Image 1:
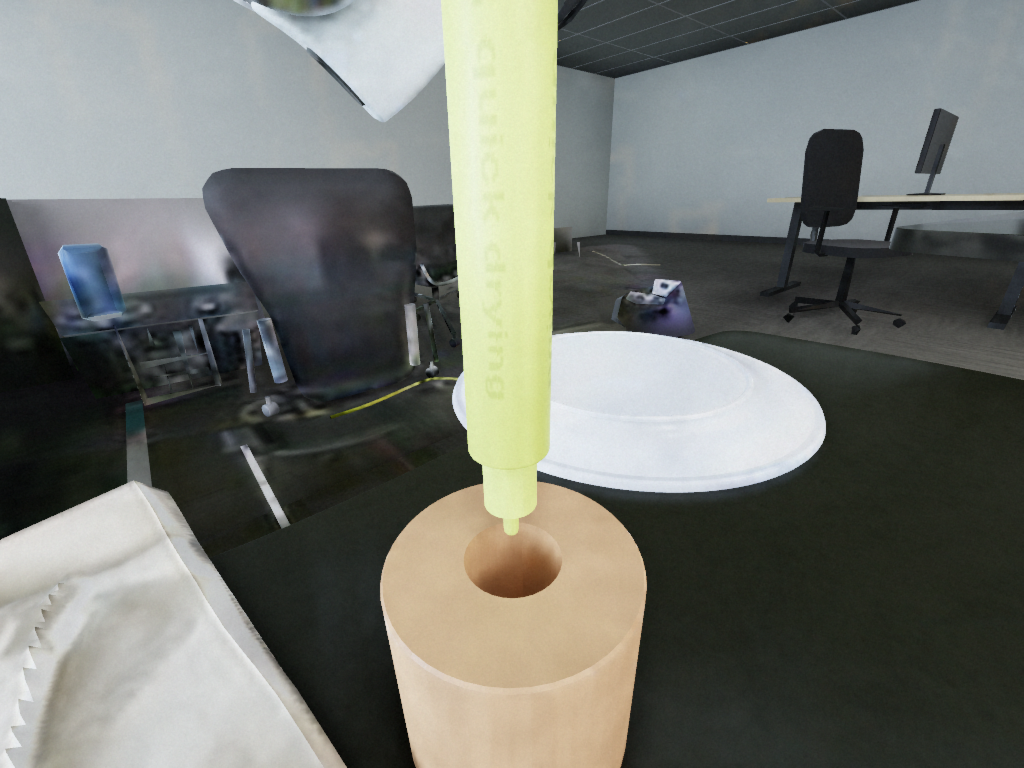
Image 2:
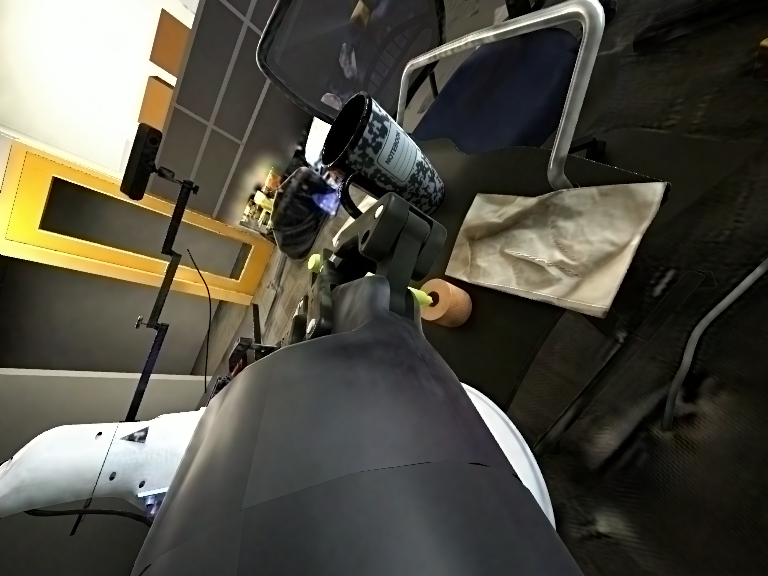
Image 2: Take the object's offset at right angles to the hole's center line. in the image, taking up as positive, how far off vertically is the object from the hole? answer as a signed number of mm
-3 mm
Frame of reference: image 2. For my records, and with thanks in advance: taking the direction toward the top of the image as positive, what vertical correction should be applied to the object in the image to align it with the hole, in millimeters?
+3 mm
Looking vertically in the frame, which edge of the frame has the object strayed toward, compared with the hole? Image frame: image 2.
The bottom edge
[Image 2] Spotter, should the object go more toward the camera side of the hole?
No
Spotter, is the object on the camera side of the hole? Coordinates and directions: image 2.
Yes
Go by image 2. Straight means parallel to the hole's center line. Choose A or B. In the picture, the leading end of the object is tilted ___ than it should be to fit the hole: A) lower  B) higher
B
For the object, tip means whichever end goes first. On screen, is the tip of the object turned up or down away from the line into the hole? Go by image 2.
up
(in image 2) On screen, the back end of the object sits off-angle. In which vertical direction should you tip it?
Up
